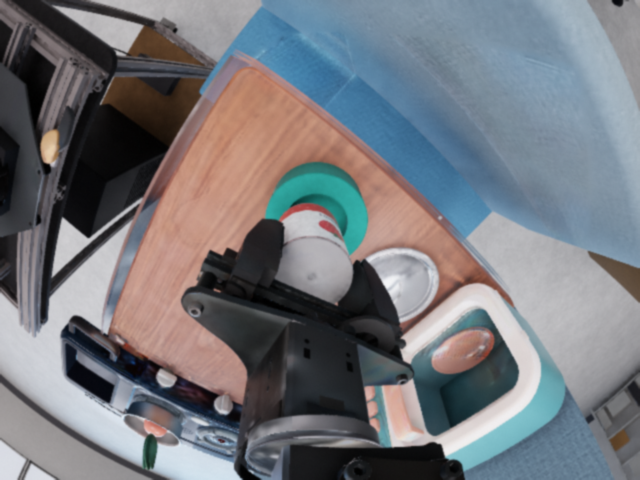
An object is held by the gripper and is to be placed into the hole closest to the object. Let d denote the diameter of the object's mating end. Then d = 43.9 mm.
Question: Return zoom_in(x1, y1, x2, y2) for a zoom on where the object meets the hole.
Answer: zoom_in(260, 170, 410, 320)
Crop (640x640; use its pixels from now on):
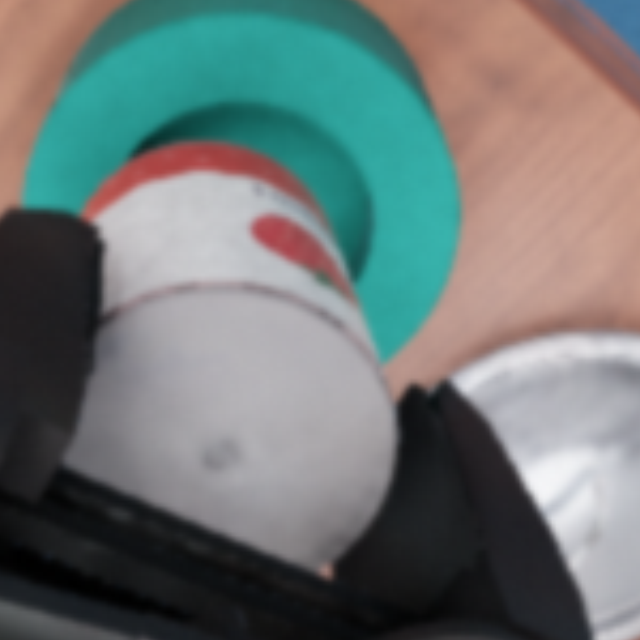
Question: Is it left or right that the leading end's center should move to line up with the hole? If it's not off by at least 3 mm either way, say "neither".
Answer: Right
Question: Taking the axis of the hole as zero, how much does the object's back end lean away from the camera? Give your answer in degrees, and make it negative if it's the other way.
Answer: -4
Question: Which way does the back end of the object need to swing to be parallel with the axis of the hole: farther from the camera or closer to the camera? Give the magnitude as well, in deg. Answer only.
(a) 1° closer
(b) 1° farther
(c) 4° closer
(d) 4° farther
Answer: d
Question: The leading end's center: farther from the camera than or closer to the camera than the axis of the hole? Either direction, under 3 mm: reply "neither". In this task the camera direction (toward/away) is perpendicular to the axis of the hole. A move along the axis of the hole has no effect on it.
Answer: neither
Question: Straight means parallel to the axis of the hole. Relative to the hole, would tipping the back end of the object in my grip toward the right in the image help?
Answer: No
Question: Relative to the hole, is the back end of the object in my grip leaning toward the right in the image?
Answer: Yes
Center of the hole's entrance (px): [241, 227]
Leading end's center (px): [201, 267]
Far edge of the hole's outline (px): [234, 342]
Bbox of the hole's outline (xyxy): [108, 102, 373, 342]
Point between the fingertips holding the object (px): [222, 377]
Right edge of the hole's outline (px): [373, 235]
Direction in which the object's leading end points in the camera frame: [-0.07, -0.40, 0.91]
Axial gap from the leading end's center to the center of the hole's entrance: 16.8 mm
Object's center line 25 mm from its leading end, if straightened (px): [195, 344]
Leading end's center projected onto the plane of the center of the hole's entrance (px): [205, 224]
